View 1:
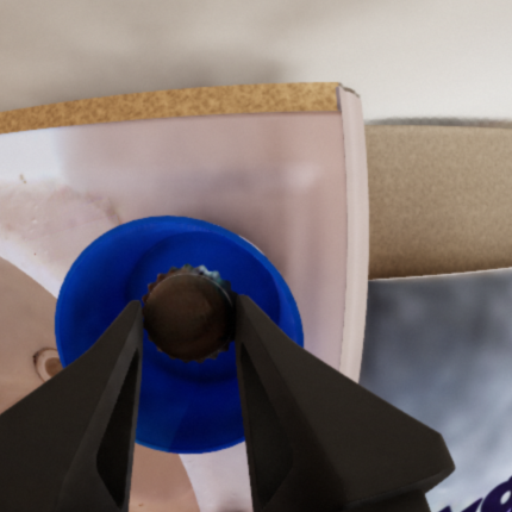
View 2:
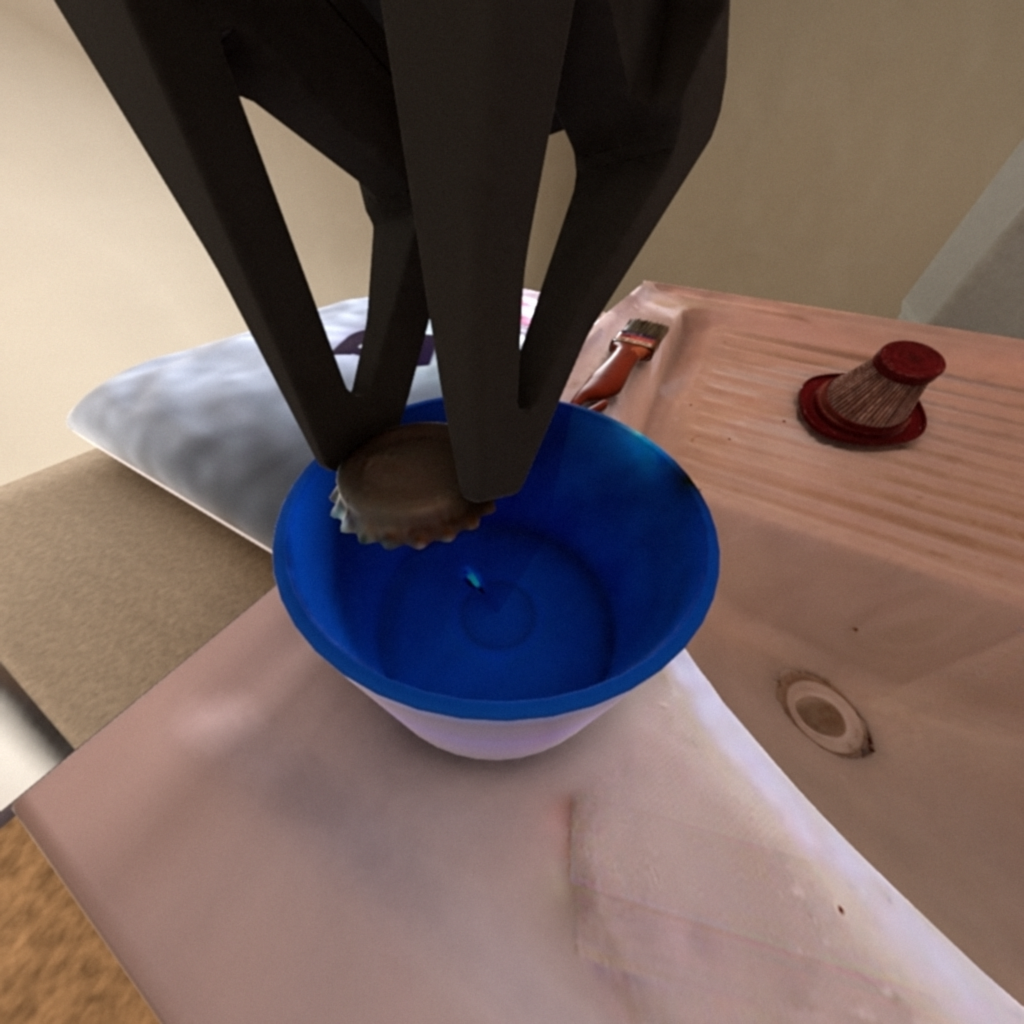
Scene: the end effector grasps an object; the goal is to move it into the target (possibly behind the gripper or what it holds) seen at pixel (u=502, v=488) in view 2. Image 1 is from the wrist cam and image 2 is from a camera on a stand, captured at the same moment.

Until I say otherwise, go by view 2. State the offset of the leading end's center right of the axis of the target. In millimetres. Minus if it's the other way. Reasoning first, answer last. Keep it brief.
Leading end at (420, 482), target at (502, 488)
Gap along the axis ≈ 8.6 mm
Pushed straight in, it lands at (426, 513)
Its miss has a component of 77.7 px left
Scale that way ≈ 4.5 px/mm
Offset = 77.7 / 4.5 = 17.3 mm
So: -17.3

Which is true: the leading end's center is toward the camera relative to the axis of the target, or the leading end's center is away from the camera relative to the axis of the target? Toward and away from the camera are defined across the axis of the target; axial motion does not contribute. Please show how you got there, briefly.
View 2: leading end at (420, 482), target at (502, 488)
View 1: leading end at (190, 315), target at (167, 347)
Let g be the gap along the axis, d the offset away from view 2's camera, and s the offset to the right in view 2
s ≈ -17.3 mm
In view 2 it looks 0.6 mm out along the axis: 0.75 g + 0.65 d + 0.09 s = 0.6
In view 1 it looks -1.1 mm across the axis (right is positive): 0.96 d - 0.29 s = -1.1
Solving: g = 8.4 mm, d = -6.4 mm
So: Toward
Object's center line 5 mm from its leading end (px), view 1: (187, 318)
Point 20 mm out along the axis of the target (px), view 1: (149, 368)
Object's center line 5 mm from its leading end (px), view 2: (415, 462)
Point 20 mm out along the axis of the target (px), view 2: (505, 410)
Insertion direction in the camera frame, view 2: [-0.04, 0.70, 0.71]
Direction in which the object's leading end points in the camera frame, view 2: [0.01, 0.70, 0.71]
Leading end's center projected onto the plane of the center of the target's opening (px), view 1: (195, 308)

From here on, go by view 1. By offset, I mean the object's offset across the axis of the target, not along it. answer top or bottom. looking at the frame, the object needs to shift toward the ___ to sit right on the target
bottom

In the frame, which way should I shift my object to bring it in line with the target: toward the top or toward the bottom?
bottom

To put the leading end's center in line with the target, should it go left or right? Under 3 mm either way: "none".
Left
